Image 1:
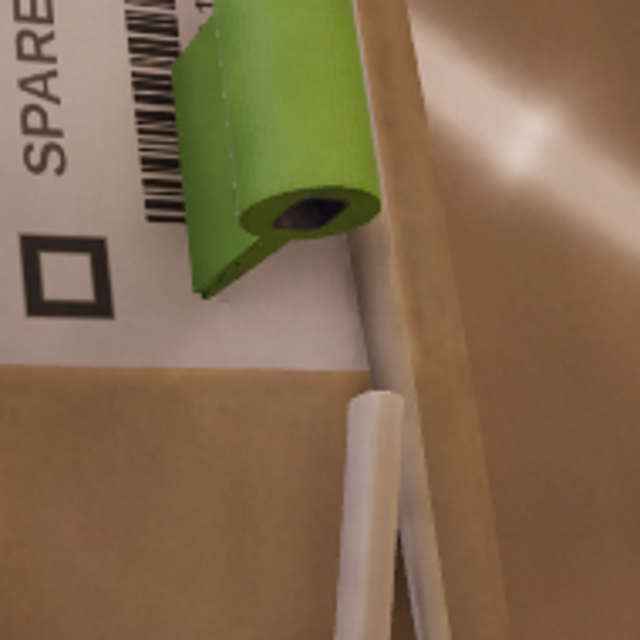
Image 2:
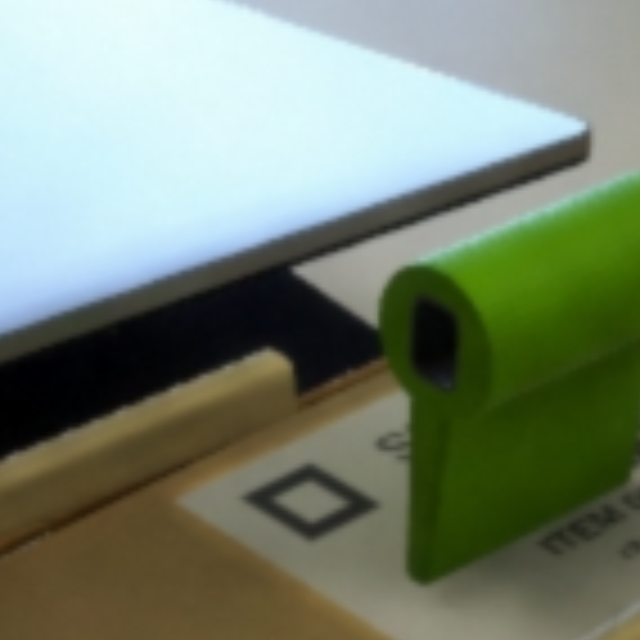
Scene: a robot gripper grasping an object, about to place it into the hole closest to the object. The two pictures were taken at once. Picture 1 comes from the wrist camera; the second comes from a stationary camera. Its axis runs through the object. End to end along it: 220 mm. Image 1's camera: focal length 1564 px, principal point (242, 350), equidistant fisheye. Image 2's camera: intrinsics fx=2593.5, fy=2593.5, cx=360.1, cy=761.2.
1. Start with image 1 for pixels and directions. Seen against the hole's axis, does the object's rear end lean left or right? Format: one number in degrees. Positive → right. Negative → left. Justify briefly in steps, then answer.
Leading end at (376, 397)
10 mm back along its center line: (370, 507)
If it were straight, that would be at (390, 506)
The difference has a component of 20.2 px left
At about 11.4 px/mm, that's 20.2 / 11.4 = 1.8 mm
Its rear end leans asin(1.8 / 10) = 10° that way, so its leading end points right
Answer: -10
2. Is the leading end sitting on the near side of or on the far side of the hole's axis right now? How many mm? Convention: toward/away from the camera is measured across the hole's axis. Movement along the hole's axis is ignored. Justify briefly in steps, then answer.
Image 1: leading end at (376, 397), hole at (310, 214)
Image 2: leading end at (284, 381), hole at (434, 343)
Let g be the gap along the axis, d the offset away from image 1's camera, and s the offset to the right in image 1
s ≈ 3.9 mm
In image 1 it looks 16.8 mm out along the axis: 0.93 g + 0.36 d - 0.01 s = 16.8
In image 2 it looks -2.0 mm across the axis (down is positive): 0.99 d + 0.16 s = -2.0
Solving: g = 19.1 mm, d = -2.7 mm
Answer: 2.7 mm to the near side
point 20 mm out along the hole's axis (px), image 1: (336, 419)
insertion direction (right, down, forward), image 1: [-0.10, -0.95, 0.28]
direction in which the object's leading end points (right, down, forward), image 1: [0.07, -0.96, 0.26]
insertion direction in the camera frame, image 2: [0.72, -0.40, 0.56]
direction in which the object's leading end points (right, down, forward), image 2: [0.82, -0.40, 0.41]
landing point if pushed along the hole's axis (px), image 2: (455, 307)
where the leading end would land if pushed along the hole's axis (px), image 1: (350, 198)
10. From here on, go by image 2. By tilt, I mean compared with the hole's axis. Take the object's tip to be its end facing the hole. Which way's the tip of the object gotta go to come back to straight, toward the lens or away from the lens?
Away
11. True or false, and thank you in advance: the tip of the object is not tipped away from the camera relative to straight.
True
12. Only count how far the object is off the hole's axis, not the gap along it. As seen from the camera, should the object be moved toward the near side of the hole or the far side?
far
